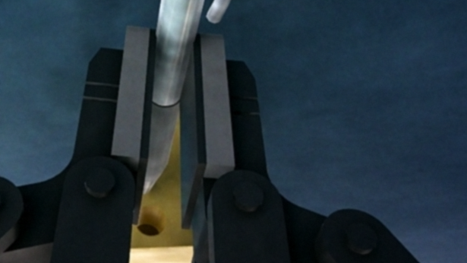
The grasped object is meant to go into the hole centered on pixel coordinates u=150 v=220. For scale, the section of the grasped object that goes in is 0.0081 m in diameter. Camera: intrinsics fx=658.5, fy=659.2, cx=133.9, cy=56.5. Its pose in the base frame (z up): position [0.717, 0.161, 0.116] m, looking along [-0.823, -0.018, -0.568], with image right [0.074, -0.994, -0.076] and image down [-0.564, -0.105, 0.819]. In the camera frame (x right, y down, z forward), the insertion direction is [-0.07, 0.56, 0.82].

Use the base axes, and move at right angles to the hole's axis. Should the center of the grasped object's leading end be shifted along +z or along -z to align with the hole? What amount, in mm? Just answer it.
8.6 mm +z
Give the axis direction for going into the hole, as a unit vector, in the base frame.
[-1.00, 0.00, 0.00]
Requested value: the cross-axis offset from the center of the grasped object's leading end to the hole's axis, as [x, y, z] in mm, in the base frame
[0.0, -2.6, 8.6]
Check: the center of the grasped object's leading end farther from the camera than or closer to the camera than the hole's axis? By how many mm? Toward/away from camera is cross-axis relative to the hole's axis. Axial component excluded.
8.1 mm farther
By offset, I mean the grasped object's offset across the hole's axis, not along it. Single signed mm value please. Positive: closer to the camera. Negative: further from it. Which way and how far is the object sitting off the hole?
-8.1
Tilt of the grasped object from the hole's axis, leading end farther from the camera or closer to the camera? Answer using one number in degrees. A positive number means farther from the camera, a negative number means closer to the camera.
-2
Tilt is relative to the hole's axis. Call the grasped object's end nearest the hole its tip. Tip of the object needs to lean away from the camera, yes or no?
Yes
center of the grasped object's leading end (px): (144, 189)
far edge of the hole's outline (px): (154, 206)
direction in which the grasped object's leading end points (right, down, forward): [-0.07, 0.59, 0.80]
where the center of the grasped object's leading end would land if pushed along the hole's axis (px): (143, 193)
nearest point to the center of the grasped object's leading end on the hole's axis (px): (151, 217)
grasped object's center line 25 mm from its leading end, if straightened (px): (152, 153)
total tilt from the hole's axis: 2°
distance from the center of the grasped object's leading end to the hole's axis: 9.0 mm
